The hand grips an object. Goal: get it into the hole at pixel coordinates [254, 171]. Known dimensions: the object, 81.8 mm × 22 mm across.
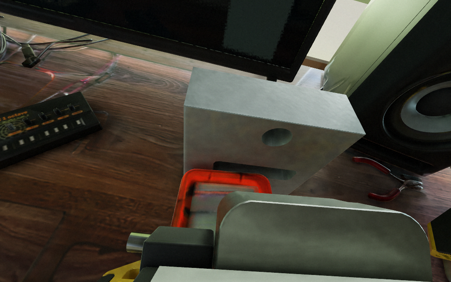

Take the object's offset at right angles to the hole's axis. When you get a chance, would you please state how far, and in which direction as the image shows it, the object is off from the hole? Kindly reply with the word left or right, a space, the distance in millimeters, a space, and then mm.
left 27.4 mm

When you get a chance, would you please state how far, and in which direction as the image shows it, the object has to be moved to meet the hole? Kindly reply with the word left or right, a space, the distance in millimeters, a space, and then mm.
right 27.4 mm

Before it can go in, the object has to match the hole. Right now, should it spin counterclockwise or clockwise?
clockwise

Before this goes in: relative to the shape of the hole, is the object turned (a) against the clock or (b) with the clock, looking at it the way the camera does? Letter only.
a

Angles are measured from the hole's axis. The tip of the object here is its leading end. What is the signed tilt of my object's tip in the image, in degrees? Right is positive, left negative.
-2°

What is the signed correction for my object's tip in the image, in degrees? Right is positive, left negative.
2°

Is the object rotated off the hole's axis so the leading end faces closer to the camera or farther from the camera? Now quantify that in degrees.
11 degrees farther

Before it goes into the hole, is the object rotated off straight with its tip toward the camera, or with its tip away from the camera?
It's rotated with its tip away from the camera.
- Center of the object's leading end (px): [226, 175]
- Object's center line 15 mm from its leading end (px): [225, 188]
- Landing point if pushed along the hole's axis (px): [226, 171]
